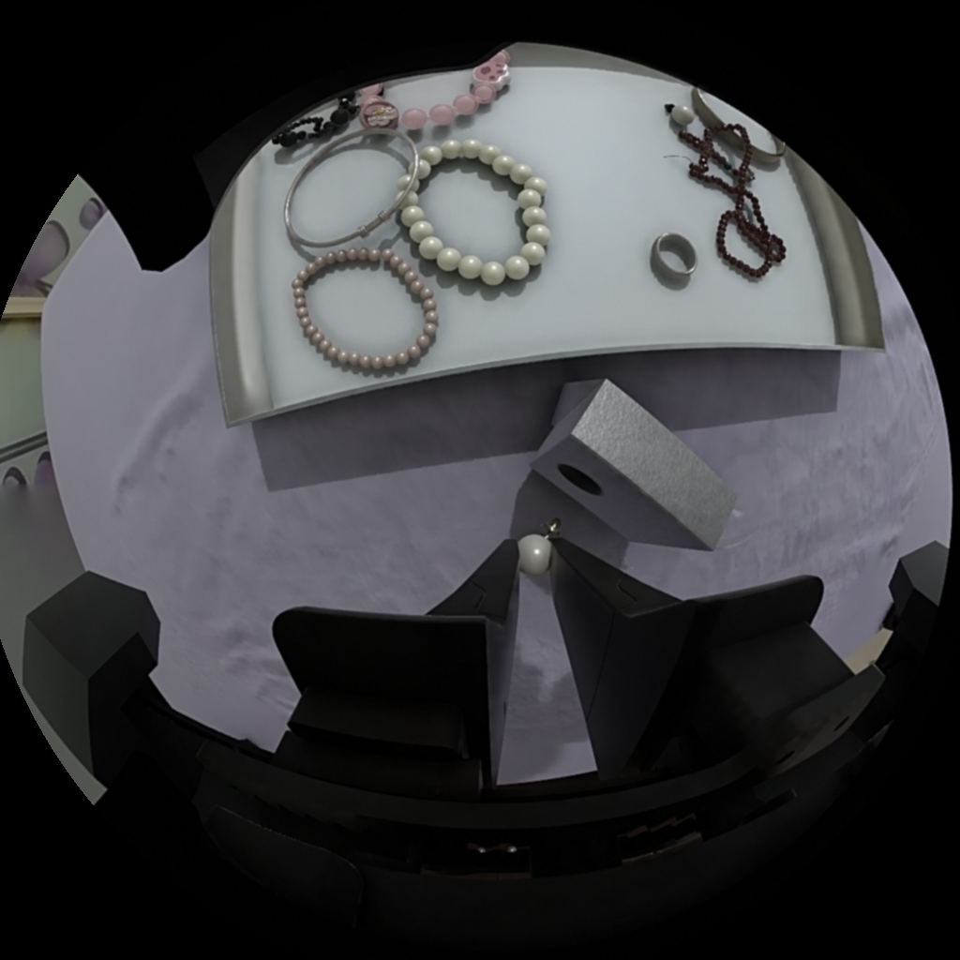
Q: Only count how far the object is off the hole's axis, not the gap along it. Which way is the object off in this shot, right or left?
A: It's off to the right.
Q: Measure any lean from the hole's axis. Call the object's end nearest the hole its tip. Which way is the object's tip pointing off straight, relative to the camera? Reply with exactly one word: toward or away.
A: away
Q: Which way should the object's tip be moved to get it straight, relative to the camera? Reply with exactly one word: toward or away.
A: toward
